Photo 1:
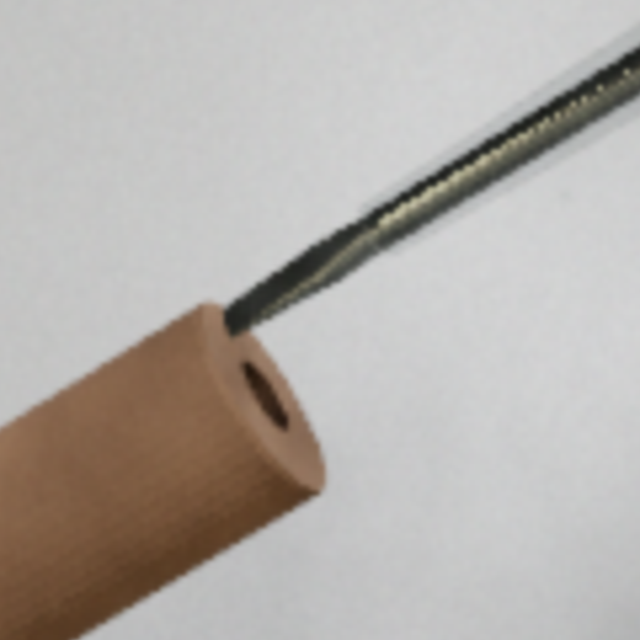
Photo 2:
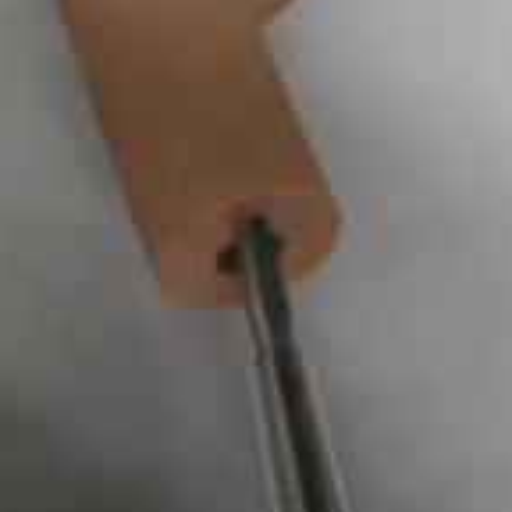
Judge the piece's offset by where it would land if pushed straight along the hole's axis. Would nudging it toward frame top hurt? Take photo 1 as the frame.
Yes
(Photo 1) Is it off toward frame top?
Yes
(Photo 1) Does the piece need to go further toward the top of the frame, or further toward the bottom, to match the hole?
Further toward the bottom
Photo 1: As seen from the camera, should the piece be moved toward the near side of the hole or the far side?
far
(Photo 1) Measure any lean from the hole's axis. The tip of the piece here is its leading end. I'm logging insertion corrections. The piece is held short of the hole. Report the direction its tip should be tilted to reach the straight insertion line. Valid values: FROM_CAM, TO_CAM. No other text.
TO_CAM
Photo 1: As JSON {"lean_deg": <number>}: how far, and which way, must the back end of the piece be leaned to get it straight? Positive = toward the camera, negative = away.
{"lean_deg": -11}
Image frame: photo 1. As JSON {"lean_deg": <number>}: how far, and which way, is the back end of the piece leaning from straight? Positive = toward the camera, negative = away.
{"lean_deg": 11}
